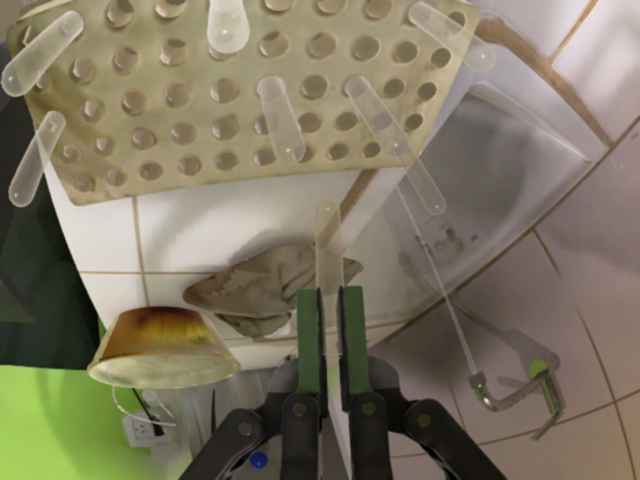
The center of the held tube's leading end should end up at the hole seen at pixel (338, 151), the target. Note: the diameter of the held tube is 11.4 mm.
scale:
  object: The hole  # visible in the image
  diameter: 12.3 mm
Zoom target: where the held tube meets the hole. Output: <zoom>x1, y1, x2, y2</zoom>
<zoom>240, 120, 440, 320</zoom>
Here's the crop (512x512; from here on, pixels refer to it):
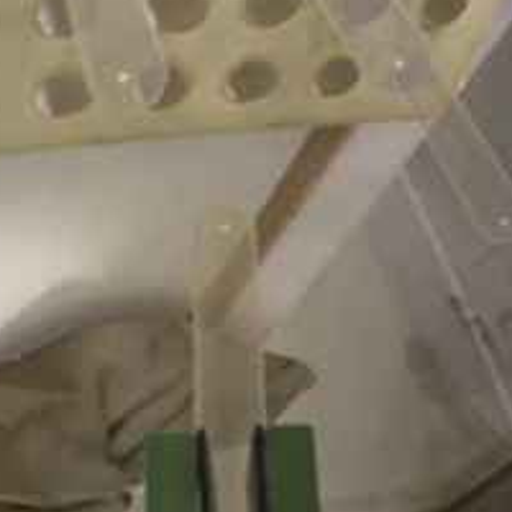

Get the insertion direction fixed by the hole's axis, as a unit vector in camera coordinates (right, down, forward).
[-0.25, -0.81, 0.52]

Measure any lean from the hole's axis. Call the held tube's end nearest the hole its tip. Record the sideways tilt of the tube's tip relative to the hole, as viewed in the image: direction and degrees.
Right, 14°

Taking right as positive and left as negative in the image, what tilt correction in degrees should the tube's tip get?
-14°

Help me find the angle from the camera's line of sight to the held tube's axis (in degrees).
52°

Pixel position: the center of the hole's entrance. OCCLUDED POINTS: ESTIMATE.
[252, 81]

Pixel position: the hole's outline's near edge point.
[245, 62]

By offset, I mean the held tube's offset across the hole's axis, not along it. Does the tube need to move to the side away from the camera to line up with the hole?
Yes

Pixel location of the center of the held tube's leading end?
[223, 209]

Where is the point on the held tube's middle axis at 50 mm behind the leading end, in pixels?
[231, 466]

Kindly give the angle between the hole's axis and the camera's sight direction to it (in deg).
45°

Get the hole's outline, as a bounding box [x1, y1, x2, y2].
[225, 60, 277, 101]

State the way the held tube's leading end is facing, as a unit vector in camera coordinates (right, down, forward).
[-0.01, -0.85, 0.52]
